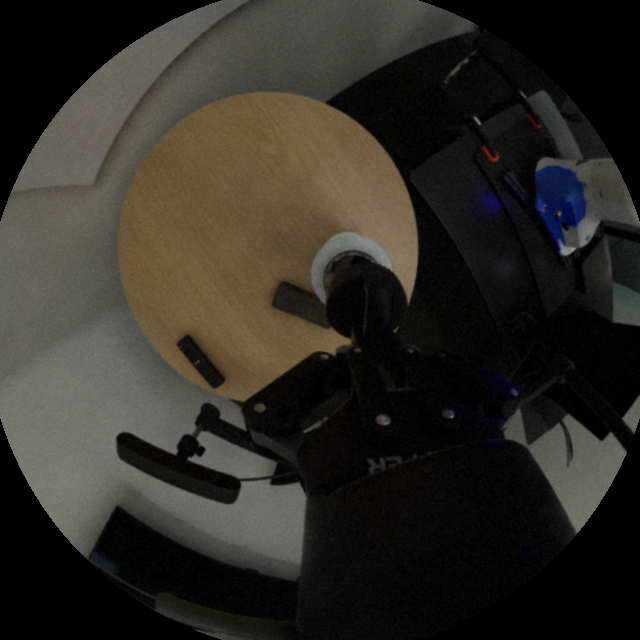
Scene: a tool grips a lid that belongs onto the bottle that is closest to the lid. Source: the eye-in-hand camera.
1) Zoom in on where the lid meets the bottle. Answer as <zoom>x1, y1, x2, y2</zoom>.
<zoom>290, 250, 440, 400</zoom>
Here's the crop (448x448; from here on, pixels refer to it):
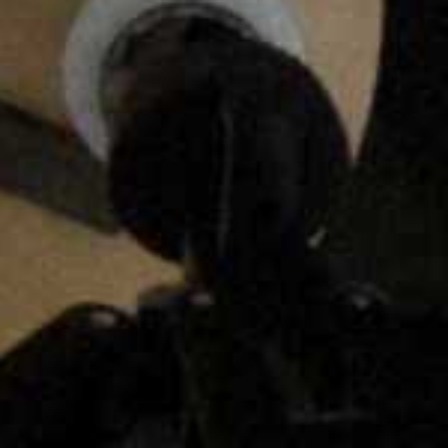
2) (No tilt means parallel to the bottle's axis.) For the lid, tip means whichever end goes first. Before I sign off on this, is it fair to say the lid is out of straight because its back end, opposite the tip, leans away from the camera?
Yes
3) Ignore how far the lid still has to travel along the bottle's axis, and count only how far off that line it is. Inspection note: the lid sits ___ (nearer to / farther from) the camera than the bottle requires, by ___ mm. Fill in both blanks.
Farther from, 9.3 mm
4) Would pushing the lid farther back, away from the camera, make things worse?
Yes
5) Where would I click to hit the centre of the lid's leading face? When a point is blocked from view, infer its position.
(222, 139)
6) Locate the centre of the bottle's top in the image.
(191, 100)
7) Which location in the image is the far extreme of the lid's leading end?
(247, 221)
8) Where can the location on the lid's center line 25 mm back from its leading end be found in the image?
(233, 192)
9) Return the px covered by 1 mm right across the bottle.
3.1
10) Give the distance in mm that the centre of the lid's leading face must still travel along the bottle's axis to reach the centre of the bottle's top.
Can't tell exactly when looking along the axis: roughly 11 to 34 mm. A side view would help.
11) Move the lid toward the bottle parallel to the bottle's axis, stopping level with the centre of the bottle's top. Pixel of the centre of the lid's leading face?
(216, 122)
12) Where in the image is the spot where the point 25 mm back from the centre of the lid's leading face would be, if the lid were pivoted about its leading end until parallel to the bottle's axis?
(232, 167)
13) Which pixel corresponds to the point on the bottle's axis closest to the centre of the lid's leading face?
(195, 115)
